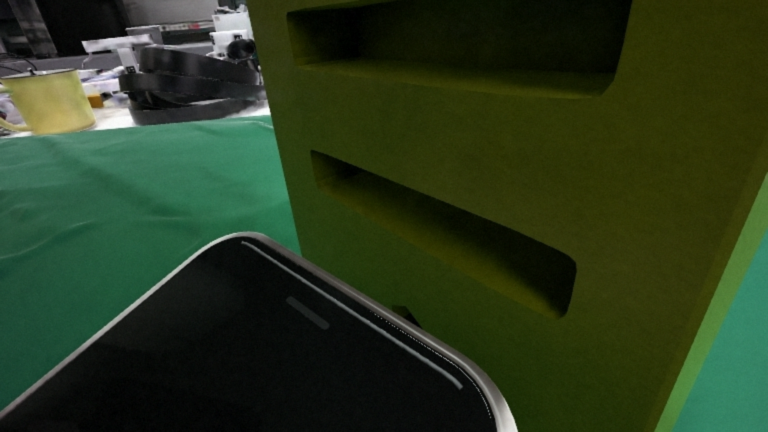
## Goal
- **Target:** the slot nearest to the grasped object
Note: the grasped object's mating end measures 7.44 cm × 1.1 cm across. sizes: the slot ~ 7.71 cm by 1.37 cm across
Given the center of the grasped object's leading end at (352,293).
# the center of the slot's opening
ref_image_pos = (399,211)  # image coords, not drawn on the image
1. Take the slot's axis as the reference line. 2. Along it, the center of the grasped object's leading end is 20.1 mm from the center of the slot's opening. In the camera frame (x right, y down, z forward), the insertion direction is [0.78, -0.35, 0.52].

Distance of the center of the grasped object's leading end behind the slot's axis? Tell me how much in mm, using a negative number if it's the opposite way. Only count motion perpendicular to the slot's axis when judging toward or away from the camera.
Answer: -4
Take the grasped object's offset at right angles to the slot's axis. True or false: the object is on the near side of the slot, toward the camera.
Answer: True
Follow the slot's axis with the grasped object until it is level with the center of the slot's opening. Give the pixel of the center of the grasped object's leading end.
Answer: (430,249)
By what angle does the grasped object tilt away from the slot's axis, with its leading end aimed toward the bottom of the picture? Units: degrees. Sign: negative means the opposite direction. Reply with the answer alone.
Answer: -19
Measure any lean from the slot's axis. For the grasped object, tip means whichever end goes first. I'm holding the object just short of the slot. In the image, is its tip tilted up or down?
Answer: Up
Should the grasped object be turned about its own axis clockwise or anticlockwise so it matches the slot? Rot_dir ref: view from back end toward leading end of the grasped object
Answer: anticlockwise
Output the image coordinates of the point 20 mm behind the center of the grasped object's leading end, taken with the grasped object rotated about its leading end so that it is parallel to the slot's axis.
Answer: (244,353)
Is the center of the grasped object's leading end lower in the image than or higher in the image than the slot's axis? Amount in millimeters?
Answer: lower, 10 mm
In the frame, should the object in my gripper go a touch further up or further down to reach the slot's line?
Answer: up
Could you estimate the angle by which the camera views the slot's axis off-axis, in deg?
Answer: 56 degrees
